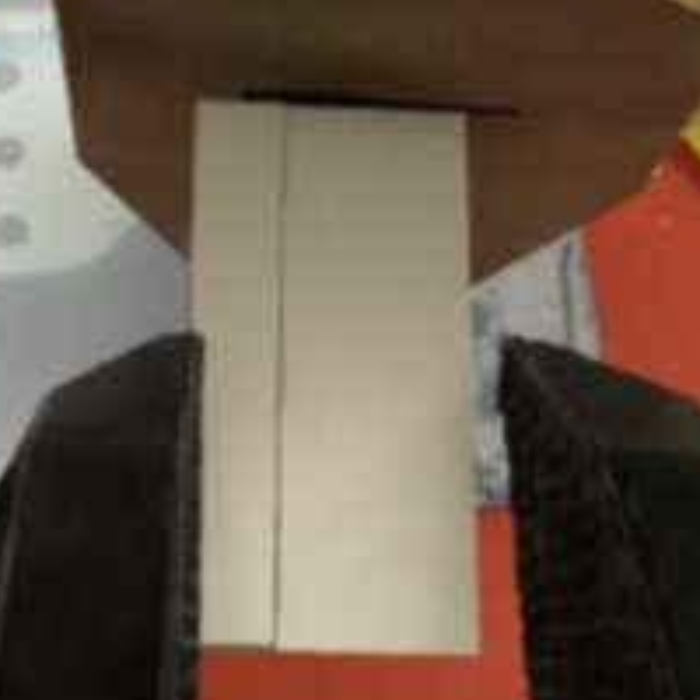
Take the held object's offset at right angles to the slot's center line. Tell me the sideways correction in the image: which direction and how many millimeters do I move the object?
Right, 4 mm
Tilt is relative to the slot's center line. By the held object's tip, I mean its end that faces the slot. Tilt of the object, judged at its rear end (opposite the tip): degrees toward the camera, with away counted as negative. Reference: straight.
2°
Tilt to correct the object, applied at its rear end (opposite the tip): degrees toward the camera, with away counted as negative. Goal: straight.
-2°
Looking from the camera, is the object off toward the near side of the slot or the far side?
Near side
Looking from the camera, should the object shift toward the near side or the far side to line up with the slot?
Far side
